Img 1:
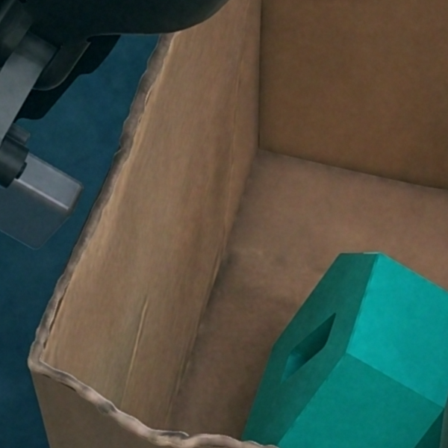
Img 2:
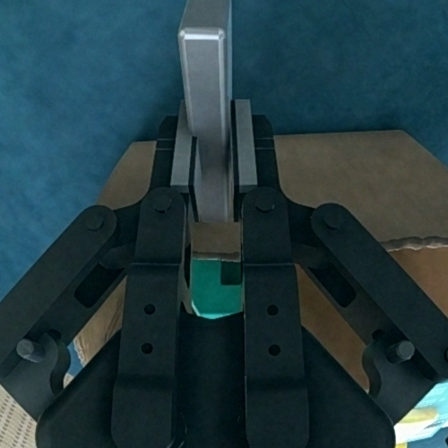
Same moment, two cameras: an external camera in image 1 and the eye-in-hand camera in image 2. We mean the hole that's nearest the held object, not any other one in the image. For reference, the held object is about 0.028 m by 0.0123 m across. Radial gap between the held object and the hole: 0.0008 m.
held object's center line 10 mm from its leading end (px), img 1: (32, 202)
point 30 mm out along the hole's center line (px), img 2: (230, 244)
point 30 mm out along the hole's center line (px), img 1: (224, 301)

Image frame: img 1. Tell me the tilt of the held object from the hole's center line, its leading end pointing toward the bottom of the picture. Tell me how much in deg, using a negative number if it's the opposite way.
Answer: +0.2

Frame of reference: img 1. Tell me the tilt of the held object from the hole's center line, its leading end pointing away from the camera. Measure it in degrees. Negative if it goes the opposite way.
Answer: -0.6

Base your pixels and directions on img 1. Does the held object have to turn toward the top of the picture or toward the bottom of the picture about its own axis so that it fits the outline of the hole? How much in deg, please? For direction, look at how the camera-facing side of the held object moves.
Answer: 3.4° up

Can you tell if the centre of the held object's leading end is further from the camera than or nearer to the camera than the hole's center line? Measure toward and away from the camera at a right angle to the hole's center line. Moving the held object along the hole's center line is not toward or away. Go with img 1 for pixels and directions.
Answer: nearer

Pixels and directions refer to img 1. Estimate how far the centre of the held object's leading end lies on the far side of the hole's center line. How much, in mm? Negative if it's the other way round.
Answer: -5
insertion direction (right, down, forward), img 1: [0.83, 0.48, 0.27]
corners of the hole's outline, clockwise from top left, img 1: (290, 350), (337, 310), (325, 345), (278, 385)
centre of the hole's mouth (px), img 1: (307, 348)
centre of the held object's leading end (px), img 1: (62, 219)
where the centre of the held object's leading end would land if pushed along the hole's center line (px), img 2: (222, 267)
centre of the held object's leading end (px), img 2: (217, 196)
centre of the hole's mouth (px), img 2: (230, 263)
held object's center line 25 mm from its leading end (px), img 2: (215, 162)
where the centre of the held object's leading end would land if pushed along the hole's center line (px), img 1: (307, 358)
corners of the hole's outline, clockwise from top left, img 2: (220, 243), (241, 243), (242, 284), (220, 285)
